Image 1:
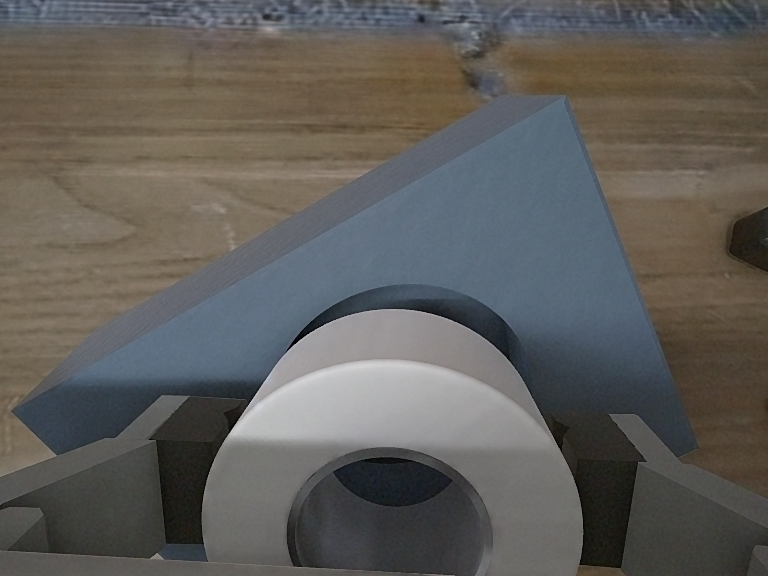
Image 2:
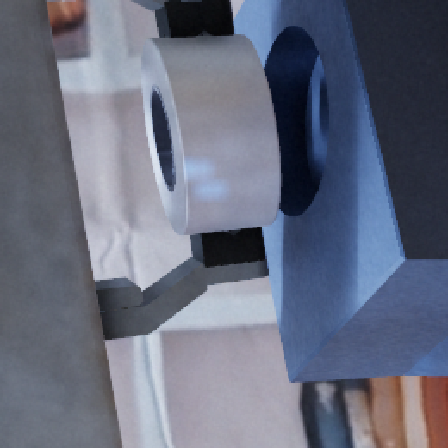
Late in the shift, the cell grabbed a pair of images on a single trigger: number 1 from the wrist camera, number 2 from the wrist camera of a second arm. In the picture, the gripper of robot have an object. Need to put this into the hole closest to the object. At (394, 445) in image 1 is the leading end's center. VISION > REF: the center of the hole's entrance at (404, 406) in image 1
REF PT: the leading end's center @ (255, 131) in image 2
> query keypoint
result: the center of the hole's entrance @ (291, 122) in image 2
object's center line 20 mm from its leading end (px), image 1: (390, 517)
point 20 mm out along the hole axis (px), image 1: (419, 474)
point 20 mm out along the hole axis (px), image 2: (221, 117)
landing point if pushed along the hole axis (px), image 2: (292, 133)
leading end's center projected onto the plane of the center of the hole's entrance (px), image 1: (388, 411)

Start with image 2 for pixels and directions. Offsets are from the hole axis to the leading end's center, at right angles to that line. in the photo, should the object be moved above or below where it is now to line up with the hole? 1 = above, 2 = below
1

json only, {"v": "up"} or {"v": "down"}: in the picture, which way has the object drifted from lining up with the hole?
{"v": "down"}

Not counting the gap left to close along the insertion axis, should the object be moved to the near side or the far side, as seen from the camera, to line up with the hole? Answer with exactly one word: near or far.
far

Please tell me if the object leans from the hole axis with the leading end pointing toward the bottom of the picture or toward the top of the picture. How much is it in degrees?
up, 8°

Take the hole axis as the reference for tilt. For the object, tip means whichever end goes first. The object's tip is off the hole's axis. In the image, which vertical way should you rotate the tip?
Down

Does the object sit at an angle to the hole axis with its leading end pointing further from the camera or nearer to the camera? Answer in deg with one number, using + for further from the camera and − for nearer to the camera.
-7

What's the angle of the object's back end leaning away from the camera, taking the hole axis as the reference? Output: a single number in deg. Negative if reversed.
7
